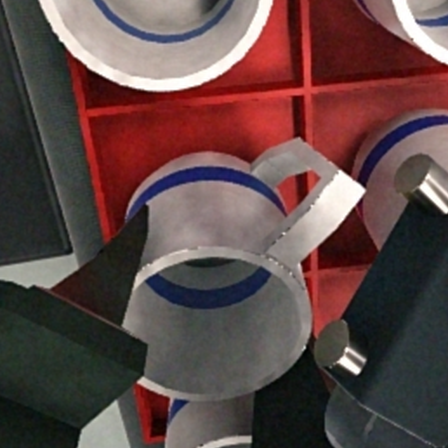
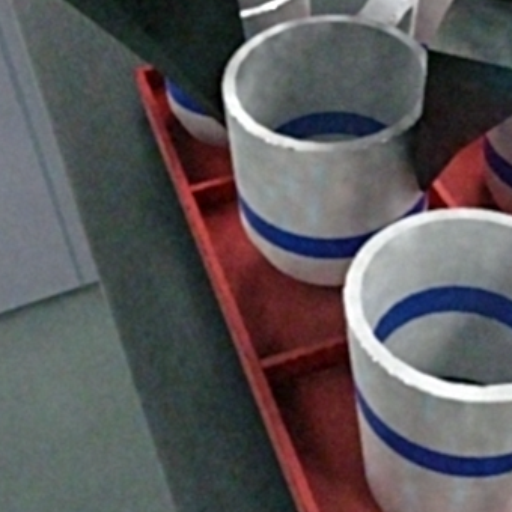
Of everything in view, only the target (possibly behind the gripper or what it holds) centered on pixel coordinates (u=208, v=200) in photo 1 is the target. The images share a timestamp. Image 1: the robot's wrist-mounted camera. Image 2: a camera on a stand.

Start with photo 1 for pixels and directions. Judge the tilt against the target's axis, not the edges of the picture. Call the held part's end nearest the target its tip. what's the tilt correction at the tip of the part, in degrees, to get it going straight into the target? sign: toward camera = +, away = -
-4°

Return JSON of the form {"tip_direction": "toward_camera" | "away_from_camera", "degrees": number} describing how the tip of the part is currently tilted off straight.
{"tip_direction": "toward_camera", "degrees": 4}

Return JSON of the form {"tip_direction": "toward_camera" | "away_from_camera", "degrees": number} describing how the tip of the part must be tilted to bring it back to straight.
{"tip_direction": "away_from_camera", "degrees": 4}

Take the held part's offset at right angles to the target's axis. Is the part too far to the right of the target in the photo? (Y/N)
N

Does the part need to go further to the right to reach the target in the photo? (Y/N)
Y

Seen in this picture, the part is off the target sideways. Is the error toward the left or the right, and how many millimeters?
Toward the left, 1 mm
